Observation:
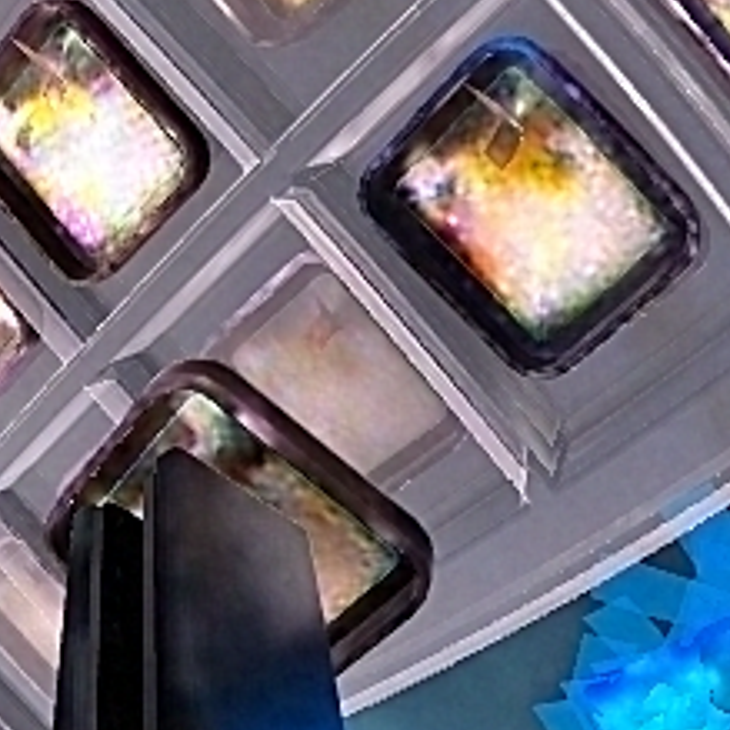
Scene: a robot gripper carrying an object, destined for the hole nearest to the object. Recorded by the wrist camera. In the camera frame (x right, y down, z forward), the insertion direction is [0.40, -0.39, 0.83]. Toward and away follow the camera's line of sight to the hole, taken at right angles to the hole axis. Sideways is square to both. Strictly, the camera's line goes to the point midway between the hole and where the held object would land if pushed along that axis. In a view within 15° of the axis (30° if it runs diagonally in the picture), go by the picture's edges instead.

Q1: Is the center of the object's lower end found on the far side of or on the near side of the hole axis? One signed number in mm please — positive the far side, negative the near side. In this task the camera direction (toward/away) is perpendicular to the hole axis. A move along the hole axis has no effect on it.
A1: -4
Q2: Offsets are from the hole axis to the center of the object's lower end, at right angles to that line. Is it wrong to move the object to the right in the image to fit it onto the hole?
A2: Yes
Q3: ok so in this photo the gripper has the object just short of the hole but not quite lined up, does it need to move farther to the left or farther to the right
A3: farther to the left
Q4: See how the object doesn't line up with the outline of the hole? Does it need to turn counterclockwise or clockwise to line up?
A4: clockwise
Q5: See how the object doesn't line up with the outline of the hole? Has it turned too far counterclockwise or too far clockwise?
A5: counterclockwise
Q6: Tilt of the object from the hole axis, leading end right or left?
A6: Left
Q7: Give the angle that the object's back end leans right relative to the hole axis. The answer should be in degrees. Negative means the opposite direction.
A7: 8
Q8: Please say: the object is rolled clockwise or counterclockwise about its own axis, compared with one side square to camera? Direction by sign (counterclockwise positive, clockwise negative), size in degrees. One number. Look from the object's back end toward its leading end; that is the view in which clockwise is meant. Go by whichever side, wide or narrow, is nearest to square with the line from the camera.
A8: -16
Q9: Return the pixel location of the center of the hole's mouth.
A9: (301, 433)
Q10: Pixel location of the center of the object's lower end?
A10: (243, 530)
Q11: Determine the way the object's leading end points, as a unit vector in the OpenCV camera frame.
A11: [0.24, -0.42, 0.87]
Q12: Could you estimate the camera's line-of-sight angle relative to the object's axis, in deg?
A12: 36
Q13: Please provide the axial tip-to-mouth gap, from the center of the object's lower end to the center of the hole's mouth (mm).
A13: 35
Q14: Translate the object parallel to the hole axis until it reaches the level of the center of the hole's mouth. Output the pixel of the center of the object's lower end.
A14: (327, 430)
